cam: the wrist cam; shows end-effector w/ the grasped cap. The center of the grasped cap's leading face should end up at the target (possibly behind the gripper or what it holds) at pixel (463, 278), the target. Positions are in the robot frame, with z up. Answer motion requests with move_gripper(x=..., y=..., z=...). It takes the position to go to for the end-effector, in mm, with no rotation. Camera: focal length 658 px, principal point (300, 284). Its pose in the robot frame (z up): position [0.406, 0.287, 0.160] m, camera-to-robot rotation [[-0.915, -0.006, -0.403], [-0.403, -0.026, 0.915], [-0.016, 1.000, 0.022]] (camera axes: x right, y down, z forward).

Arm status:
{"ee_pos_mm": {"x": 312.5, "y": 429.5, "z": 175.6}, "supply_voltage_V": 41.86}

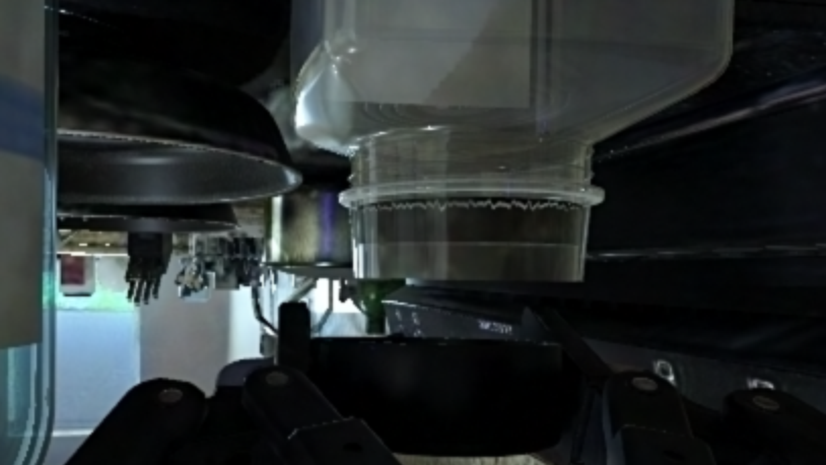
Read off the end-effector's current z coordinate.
175.6 mm
